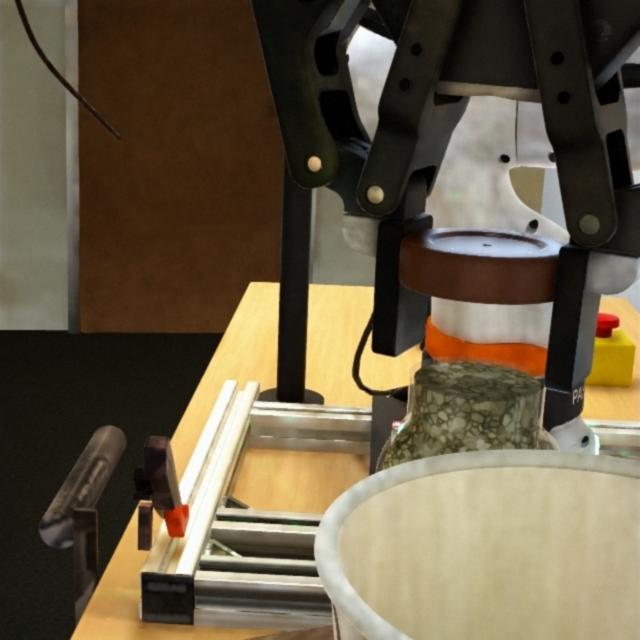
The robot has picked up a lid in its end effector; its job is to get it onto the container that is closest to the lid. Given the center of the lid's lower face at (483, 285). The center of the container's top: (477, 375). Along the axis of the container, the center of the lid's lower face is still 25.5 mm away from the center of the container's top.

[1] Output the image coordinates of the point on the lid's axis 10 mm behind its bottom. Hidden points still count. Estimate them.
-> (486, 248)
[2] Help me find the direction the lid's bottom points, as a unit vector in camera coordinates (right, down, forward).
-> [-0.04, 0.97, 0.24]
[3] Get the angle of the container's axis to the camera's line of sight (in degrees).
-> 73
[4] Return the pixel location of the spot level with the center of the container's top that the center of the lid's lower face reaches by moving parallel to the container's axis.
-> (476, 377)
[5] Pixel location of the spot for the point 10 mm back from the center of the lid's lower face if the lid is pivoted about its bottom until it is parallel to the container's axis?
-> (487, 248)
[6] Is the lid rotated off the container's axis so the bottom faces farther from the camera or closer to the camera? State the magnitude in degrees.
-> 1 degree closer
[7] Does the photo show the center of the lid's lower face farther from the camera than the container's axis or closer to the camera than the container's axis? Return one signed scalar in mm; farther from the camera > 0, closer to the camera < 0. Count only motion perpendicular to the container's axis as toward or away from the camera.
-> -2.2
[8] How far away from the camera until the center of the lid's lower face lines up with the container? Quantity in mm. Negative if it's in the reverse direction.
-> +2.2
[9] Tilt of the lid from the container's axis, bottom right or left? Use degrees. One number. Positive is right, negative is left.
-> 0
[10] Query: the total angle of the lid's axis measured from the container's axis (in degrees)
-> 1
